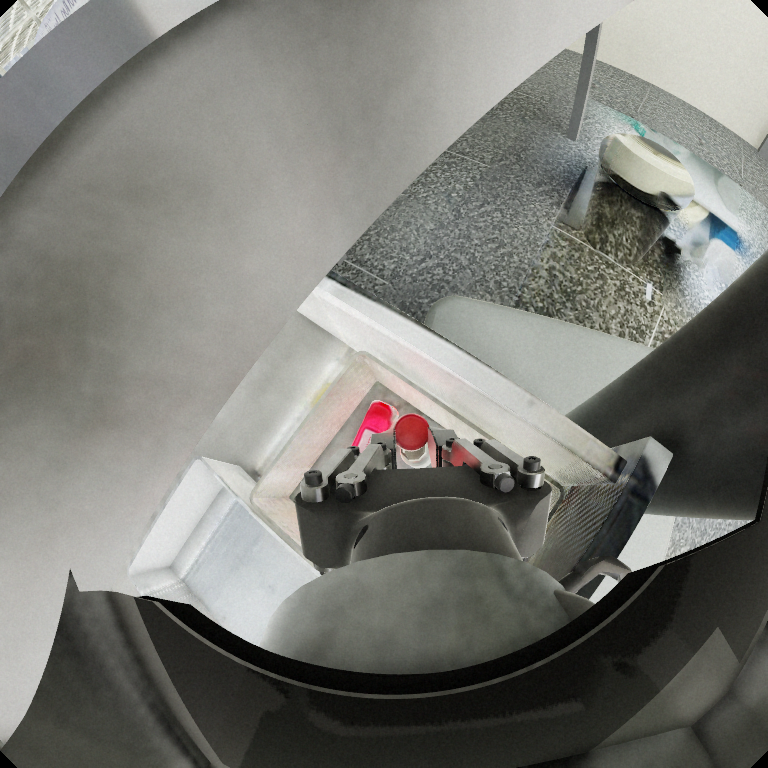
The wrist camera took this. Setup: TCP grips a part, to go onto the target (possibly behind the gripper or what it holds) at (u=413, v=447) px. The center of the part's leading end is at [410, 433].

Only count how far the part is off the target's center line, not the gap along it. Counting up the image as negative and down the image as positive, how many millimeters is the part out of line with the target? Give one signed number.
-7.4 mm

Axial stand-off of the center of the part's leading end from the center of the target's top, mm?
Can't tell exactly from nearly end-on: about 0 to 22 mm. A side view would settle it.

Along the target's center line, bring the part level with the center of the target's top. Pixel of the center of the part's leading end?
[413, 436]

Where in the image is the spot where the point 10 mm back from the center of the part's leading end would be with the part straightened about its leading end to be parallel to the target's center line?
[409, 431]

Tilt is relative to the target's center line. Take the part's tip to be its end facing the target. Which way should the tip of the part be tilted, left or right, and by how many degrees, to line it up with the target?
Right, 7.6 degrees

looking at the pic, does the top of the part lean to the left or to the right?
right

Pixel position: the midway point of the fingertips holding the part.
[410, 431]

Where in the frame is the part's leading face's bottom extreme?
[411, 451]

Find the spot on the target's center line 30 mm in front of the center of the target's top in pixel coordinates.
[408, 442]

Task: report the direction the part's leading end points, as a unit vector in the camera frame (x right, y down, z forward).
[0.04, 0.22, 0.97]
